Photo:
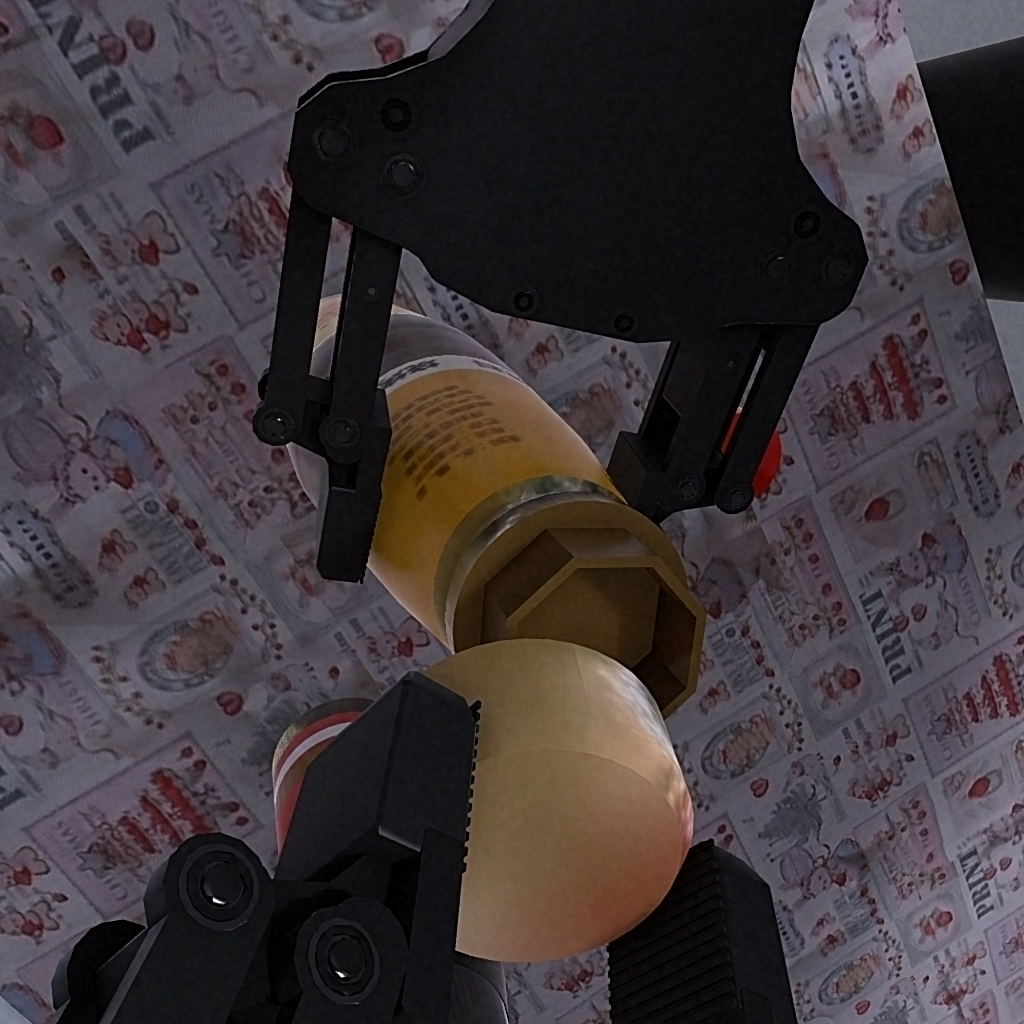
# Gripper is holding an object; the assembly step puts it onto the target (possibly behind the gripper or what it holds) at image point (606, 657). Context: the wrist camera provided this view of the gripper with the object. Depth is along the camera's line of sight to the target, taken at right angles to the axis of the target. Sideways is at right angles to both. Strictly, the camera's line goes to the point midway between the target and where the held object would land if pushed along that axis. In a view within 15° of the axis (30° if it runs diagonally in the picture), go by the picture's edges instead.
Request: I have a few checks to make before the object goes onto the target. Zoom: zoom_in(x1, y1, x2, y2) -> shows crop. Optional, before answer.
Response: zoom_in(260, 414, 870, 1024)
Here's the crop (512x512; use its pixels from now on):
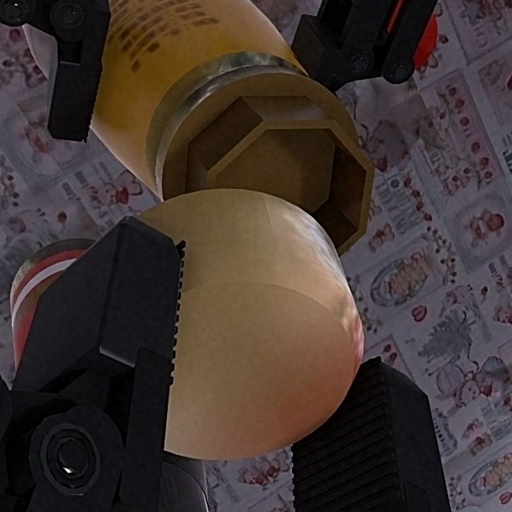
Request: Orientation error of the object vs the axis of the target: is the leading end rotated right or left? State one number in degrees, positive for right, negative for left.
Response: 13
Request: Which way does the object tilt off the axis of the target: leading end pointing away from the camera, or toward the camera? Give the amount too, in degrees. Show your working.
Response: Leading end at [219, 288]
10 mm back along its center line: [227, 342]
If it were straight, that would be at [239, 329]
The difference has a component of 5.7 px away from the camera
At about 6.48 px/mm, that's 5.7 / 6.48 = 0.9 mm
Its rear end leans asin(0.9 / 10) = 5° that way, so its leading end points toward the camera
So: Toward, 5°
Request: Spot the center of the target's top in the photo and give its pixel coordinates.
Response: [290, 204]
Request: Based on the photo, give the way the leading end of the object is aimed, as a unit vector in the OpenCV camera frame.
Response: [-0.09, -0.46, 0.88]
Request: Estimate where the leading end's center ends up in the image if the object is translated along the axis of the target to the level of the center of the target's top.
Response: [204, 256]
